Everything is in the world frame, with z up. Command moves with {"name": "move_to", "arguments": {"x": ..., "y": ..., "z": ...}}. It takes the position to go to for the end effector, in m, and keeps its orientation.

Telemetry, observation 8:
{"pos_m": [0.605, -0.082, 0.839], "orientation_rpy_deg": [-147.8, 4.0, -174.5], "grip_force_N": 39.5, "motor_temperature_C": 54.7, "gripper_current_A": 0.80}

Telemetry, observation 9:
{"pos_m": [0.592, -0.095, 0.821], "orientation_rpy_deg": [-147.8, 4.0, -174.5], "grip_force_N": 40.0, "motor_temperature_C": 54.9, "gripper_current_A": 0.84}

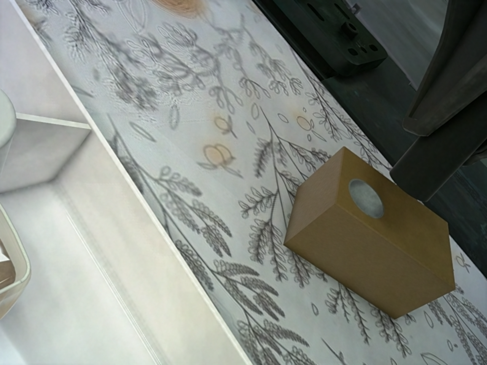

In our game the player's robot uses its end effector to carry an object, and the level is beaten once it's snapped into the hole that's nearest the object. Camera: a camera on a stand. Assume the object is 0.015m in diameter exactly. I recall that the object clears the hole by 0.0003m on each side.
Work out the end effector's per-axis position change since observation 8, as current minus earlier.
[-0.013, -0.013, -0.018]

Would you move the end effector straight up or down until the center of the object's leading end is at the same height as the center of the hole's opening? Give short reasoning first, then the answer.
Now at [0.592, -0.095, 0.821]
Move by [0.000, 0.000, -0.019]
x: 0.592 + 0.000 = 0.592
y: -0.095 + 0.000 = -0.095
z: 0.821 - 0.019 = 0.802
Answer: {"name": "move_to", "arguments": {"x": 0.592, "y": -0.095, "z": 0.802}}

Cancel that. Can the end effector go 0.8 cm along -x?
{"name": "move_to", "arguments": {"x": 0.584, "y": -0.095, "z": 0.821}}
